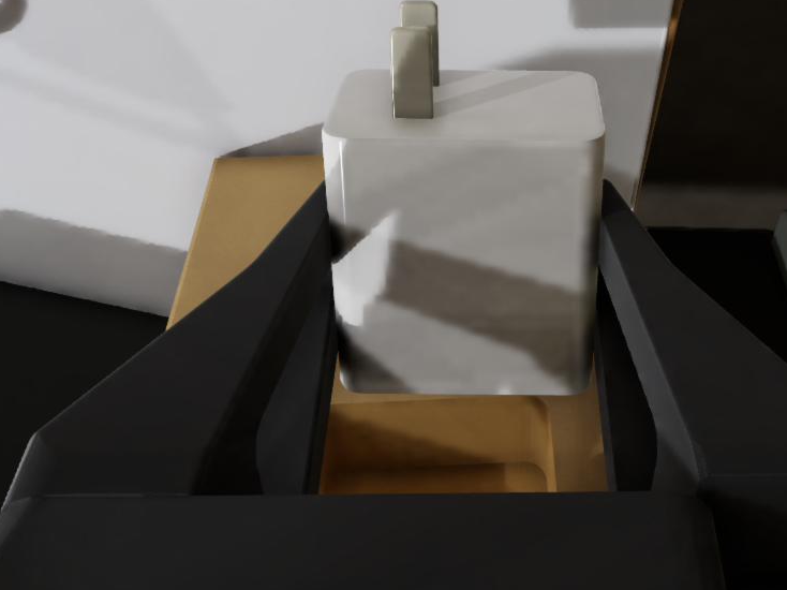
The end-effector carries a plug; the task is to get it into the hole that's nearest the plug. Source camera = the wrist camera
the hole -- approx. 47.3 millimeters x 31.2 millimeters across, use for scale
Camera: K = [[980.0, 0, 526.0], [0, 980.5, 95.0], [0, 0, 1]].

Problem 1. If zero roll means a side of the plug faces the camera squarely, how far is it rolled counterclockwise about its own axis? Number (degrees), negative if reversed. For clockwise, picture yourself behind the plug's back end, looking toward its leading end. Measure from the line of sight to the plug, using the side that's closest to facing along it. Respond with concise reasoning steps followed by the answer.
Across its leading end, its midline runs from (349, 343) to (588, 346)
Square to the camera, that would run from (348, 347) to (587, 342)
So it's rolled about 3° clockwise
So: -3
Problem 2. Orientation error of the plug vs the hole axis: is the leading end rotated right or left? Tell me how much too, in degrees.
2° left
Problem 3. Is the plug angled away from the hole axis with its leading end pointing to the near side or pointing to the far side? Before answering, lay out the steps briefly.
If it were straight, the plug would be seen about 38° from end-on
It's seen about 52° from end-on
Its back end leans 52 - 38 = 14° to the far side, so its leading end points to the near side
So: Near side
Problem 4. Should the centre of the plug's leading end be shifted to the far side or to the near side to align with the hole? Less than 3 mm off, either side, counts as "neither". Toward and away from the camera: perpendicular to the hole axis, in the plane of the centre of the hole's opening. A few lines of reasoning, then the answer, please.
Leading end at (469, 345), hole at (429, 470)
Gap along the axis ≈ 22.3 mm
Pushed straight in, it lands at (471, 416)
Its miss has a component of 50.2 px to the far side
Scale that way ≈ 4.62 px/mm
Offset = 50.2 / 4.62 = 10.9 mm
So: Near side
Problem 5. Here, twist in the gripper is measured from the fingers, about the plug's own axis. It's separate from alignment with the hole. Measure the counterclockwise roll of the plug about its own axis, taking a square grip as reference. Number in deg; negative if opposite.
-2
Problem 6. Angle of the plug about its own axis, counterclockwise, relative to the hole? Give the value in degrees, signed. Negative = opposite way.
-3
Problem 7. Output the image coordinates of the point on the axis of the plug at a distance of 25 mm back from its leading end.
(468, 228)
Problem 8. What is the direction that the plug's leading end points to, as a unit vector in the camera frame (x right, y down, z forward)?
[-0.02, 0.91, 0.41]
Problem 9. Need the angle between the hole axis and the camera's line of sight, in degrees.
31
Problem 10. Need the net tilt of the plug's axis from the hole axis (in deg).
14
